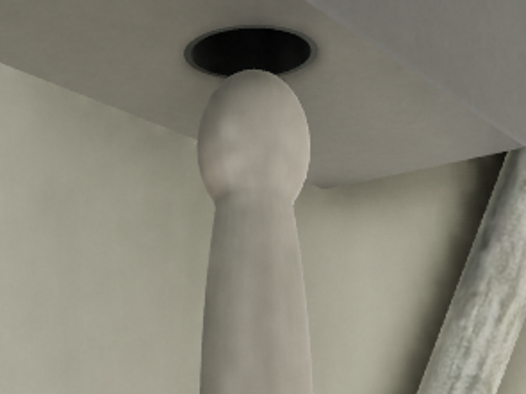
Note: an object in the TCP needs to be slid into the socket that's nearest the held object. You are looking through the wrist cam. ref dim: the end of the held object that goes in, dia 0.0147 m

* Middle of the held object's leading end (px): (252, 76)
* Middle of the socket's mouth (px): (250, 54)
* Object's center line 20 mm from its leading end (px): (254, 224)
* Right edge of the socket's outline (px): (311, 52)
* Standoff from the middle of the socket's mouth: 3 mm
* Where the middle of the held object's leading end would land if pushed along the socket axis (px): (252, 55)
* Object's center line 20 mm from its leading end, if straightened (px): (255, 235)

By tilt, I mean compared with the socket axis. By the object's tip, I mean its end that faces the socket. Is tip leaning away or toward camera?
away
